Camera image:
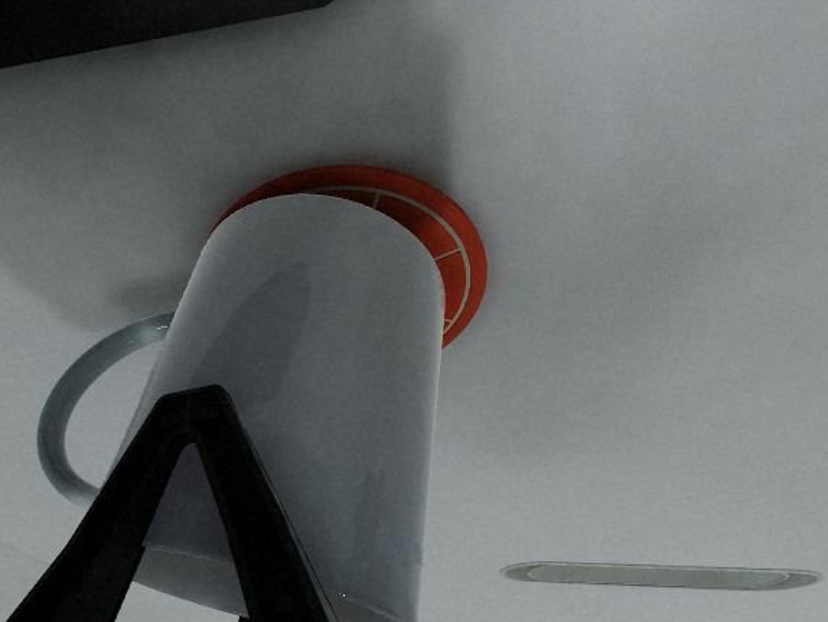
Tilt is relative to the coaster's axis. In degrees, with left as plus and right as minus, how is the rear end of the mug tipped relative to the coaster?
+9°
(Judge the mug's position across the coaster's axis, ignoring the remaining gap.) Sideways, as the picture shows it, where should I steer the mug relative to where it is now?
Further right
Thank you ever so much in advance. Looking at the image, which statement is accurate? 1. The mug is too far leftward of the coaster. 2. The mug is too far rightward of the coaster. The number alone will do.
1
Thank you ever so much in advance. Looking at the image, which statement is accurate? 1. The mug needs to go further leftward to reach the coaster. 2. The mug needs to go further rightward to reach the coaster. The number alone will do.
2
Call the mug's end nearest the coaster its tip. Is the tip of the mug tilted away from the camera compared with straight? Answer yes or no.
no
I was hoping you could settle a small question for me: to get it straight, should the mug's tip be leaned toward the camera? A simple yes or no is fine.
No
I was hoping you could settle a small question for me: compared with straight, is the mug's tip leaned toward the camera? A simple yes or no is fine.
Yes
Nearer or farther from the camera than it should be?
nearer
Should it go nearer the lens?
No
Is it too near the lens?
Yes
